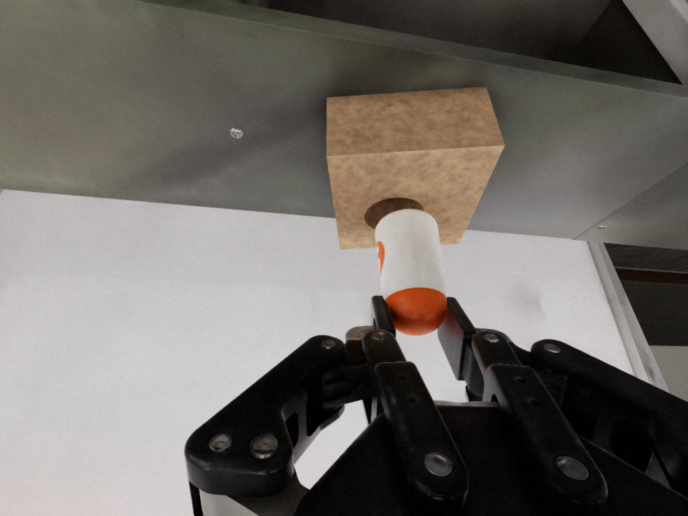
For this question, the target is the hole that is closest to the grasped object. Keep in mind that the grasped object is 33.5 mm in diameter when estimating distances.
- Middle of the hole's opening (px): [394, 215]
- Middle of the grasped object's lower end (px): [405, 227]
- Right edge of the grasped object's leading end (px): [436, 224]
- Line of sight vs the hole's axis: 56 deg
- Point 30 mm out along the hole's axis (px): [398, 262]
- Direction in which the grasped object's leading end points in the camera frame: [0.01, -0.81, 0.59]
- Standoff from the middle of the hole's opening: 12.7 mm
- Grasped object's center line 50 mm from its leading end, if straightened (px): [416, 316]
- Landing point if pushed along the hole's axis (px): [403, 208]
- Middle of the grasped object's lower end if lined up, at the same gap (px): [395, 234]
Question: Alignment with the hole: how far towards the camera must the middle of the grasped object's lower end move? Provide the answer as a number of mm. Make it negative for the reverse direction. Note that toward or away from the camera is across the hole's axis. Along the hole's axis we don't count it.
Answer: -5.8
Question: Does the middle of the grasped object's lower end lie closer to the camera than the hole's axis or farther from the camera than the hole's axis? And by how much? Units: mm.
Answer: Closer, 5.8 mm
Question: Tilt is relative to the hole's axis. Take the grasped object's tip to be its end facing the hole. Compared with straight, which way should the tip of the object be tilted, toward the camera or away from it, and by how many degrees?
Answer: Toward the camera, 9°
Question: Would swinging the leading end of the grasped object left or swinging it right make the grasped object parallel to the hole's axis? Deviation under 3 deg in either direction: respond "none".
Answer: none
